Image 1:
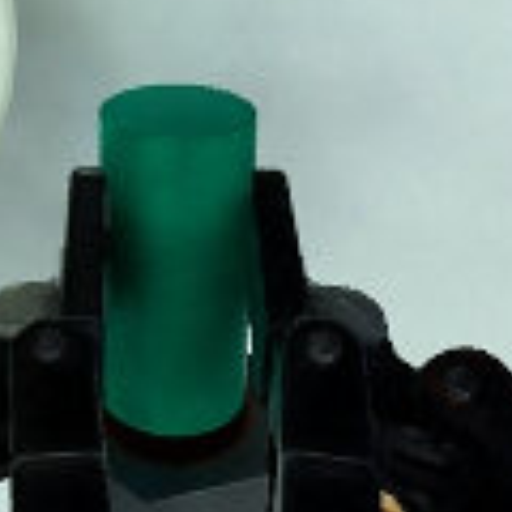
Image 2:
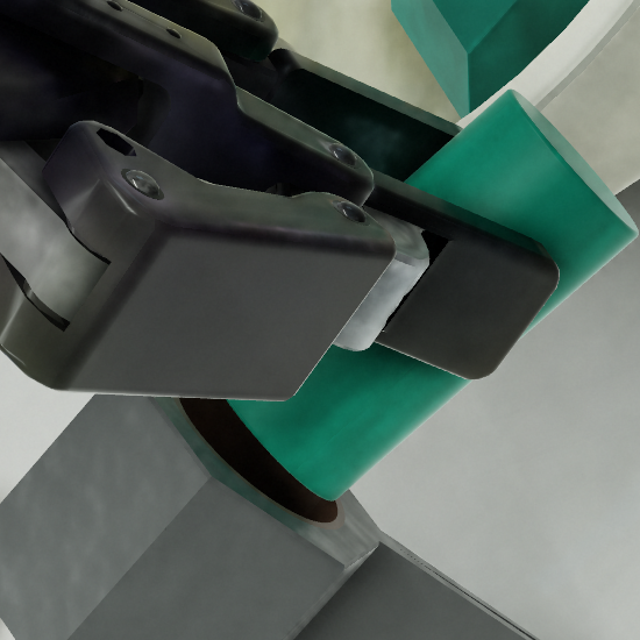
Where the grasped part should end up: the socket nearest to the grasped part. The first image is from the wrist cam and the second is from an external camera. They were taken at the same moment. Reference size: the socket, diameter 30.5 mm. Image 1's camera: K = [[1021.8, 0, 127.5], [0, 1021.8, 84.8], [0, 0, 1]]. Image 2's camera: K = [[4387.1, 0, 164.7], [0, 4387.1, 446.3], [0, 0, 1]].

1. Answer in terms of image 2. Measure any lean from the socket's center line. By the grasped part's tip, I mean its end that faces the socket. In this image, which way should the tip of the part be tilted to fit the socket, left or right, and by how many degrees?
Right, 7 degrees

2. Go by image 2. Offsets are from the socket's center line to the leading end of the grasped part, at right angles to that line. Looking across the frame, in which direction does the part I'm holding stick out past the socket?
To the left.

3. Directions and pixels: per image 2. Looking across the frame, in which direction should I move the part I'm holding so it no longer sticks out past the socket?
To the right.

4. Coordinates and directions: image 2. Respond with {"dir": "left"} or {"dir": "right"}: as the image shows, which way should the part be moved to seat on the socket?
{"dir": "right"}

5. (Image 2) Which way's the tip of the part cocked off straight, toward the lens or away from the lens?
Toward

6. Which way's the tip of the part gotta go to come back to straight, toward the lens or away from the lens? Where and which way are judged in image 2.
Away
